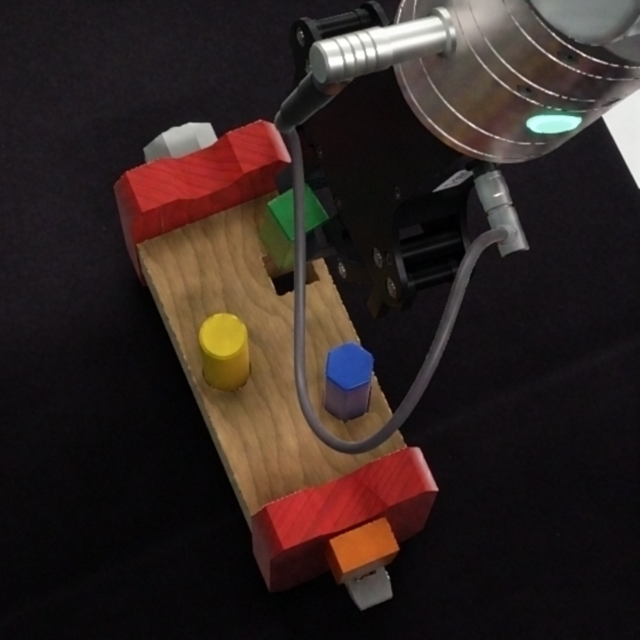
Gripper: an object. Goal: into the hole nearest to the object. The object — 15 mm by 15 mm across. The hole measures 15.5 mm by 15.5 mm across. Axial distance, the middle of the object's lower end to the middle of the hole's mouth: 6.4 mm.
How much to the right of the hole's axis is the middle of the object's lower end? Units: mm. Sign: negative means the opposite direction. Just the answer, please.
-1

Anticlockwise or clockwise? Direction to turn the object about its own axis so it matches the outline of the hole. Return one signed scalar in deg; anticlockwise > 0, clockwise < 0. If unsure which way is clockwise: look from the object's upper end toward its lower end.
-10

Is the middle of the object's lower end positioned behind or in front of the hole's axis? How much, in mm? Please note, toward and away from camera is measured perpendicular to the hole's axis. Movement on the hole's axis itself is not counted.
Behind, 7 mm

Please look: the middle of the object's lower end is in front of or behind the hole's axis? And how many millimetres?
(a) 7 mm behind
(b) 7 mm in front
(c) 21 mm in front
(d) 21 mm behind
a

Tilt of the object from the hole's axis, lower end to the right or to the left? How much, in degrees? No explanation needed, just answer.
Left, 4°

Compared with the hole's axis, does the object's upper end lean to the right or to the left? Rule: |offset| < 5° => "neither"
neither

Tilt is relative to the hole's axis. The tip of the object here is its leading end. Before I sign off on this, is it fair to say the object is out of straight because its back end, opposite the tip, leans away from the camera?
No

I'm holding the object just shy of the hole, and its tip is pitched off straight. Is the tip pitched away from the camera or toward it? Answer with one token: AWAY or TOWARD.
AWAY

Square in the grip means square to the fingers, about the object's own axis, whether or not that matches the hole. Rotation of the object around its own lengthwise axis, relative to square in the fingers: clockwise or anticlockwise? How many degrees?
Anticlockwise, 13°

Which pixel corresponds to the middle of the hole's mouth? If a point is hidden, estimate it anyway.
(290, 268)

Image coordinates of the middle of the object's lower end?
(286, 242)

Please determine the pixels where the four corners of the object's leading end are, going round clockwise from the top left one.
(257, 235), (293, 213), (316, 249), (280, 272)

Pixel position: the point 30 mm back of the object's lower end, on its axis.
(292, 226)

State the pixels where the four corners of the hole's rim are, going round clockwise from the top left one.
(260, 257), (302, 240), (319, 280), (278, 296)

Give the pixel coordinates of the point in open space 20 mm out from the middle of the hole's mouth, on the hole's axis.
(290, 250)

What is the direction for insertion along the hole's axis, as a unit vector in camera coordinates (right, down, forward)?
[-0.02, 0.29, 0.96]

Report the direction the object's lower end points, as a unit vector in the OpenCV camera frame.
[-0.08, 0.15, 0.99]

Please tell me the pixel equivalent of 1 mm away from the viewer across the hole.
2.7

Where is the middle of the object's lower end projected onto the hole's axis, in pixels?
(290, 262)

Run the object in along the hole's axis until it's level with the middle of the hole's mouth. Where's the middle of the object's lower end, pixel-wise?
(286, 248)
